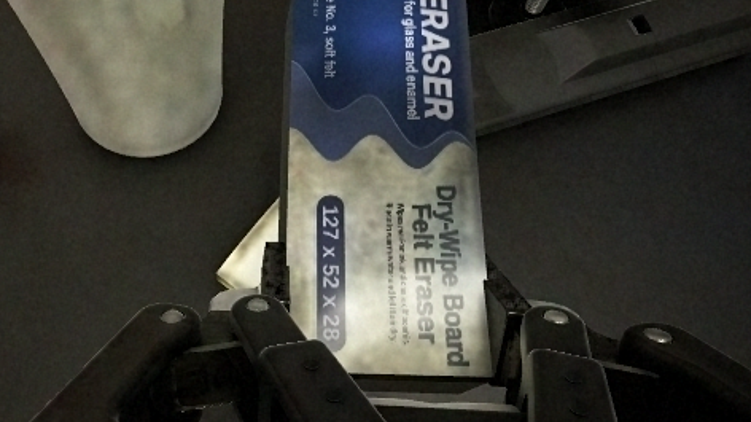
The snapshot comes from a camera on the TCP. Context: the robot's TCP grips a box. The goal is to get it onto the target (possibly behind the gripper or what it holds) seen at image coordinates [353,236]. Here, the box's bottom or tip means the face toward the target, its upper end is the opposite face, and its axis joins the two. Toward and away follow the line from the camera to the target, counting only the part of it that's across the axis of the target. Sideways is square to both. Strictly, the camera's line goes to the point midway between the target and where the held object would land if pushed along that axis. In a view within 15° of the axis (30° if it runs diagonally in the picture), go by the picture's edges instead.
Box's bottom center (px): (363, 188)
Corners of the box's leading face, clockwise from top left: (285, 22), (439, 20), (461, 396), (272, 388)
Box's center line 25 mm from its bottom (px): (372, 153)
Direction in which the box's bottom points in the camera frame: [0.07, 0.30, 0.95]
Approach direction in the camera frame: [-0.01, 0.39, 0.92]
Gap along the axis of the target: 66.6 mm
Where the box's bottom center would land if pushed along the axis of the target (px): (335, 262)
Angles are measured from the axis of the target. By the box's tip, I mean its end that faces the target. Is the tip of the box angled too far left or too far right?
Too far right
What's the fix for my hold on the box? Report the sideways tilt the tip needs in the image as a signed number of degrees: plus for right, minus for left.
-2°
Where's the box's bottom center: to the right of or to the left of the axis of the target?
Left
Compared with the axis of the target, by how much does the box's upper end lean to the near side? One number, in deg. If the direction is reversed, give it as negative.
7
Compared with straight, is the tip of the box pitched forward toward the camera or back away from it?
The tip is pitched back away from the camera.
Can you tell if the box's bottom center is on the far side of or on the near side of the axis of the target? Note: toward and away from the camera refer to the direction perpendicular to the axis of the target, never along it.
Near side
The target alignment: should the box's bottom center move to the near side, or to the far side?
Far side
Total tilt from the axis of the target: 7°
